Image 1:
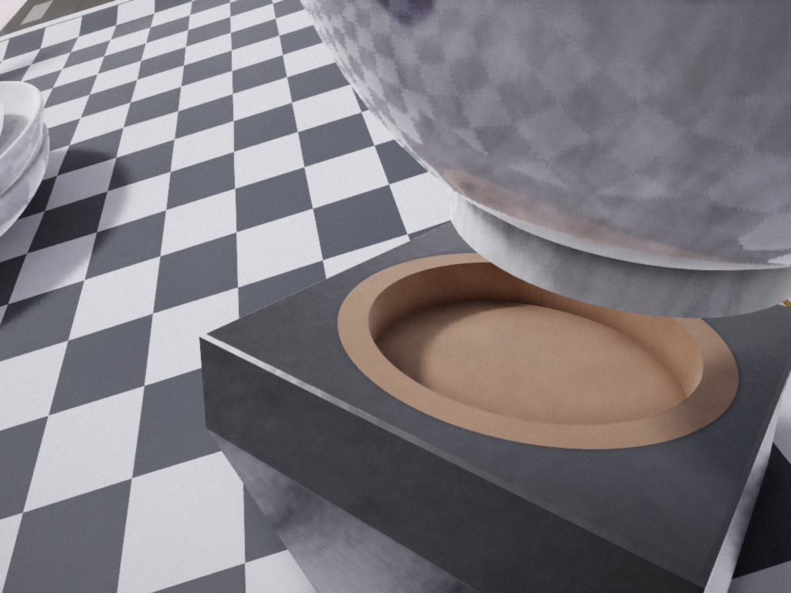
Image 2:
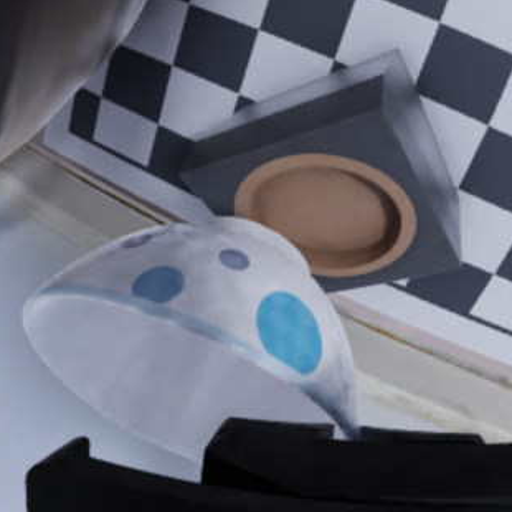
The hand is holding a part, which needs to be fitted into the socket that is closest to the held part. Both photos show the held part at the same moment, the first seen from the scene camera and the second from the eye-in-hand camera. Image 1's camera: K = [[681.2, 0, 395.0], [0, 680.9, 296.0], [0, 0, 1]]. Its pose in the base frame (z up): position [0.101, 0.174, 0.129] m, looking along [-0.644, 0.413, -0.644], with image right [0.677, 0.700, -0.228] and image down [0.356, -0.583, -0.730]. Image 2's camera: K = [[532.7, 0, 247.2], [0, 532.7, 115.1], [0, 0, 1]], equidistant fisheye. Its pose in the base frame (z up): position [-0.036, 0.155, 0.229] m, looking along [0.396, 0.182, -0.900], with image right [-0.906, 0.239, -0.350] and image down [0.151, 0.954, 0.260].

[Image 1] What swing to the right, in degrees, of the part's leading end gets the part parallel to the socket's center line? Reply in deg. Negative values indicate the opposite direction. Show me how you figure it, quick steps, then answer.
Leading end at [618, 223]
20 mm back along its center line: [652, 91]
If it were straight, that would be at [647, 87]
The difference has a component of 5.1 px to the right
At about 7.66 px/mm, that's 5.1 / 7.66 = 0.7 mm
Its rear end leans asin(0.7 / 20) = 2° that way, so its leading end points to the left
Answer: 2
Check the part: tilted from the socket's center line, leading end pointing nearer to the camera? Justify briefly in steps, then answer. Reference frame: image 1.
If it were straight, the part would be seen about 72° from end-on
It's seen about 66° from end-on
Its rear end leans 72 - 66 = 6° nearer to the camera, so its leading end points further from the camera
Answer: no
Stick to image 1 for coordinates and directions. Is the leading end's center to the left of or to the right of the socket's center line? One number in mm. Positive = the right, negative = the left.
11.5
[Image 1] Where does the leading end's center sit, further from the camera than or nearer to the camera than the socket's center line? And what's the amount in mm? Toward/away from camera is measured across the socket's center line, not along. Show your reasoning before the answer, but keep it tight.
Image 1: leading end at [618, 223], socket at [530, 326]
Image 2: leading end at [246, 263], socket at [323, 222]
Let g be the gap along the axis, d the offset away from image 1's camera, and s the offset to the right in image 1
s ≈ 11.5 mm
In image 1 it looks 17.5 mm out along the axis: 0.89 g + 0.45 d - 0.02 s = 17.5
In image 2 it looks -26.5 mm across the axis (right is positive): 0.79 d - 0.61 s = -26.5
Solving: g = 32.4 mm, d = -24.7 mm
Answer: 24.7 mm nearer
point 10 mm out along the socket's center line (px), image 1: [537, 282]
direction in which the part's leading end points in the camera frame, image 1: [-0.06, 0.84, 0.54]
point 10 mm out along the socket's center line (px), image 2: [320, 240]
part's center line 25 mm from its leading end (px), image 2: [222, 313]
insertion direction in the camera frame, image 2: [0.23, -0.61, 0.76]
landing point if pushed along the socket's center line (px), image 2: [264, 203]
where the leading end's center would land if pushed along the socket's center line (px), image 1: [580, 401]
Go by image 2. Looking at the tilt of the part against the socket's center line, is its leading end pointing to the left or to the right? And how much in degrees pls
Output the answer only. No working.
7° right
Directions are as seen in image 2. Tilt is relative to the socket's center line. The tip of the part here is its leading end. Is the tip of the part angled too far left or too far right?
Too far right
